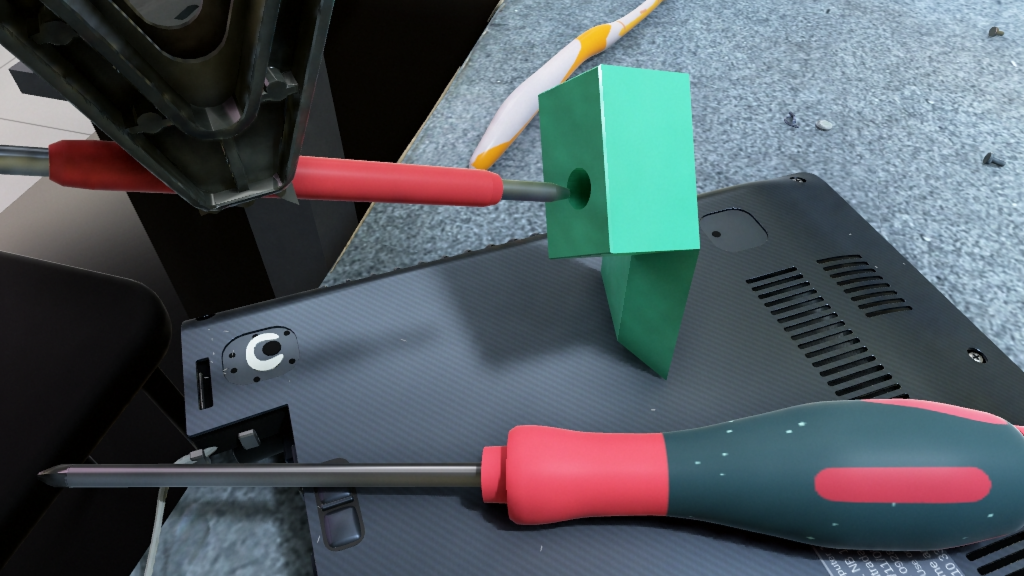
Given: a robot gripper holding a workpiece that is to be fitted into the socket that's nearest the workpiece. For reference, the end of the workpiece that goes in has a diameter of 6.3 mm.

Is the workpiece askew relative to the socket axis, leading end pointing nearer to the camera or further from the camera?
further

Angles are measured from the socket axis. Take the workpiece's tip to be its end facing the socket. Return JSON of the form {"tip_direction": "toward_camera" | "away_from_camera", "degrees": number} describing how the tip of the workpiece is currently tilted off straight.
{"tip_direction": "away_from_camera", "degrees": 3.6}

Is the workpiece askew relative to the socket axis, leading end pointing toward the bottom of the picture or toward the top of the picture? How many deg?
2.8° down

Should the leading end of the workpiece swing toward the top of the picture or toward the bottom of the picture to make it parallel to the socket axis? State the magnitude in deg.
2.8° up

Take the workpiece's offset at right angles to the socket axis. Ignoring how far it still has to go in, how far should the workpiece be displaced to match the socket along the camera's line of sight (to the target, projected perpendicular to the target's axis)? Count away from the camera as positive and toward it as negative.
+2.8 mm

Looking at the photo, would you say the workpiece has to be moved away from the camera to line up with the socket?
Yes
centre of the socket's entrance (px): (578, 188)
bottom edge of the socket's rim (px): (578, 210)
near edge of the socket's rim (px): (591, 188)
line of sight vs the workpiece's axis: 52.3°

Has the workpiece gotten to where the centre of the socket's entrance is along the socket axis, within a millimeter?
no
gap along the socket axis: 4.6 mm
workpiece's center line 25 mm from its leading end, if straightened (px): (449, 193)
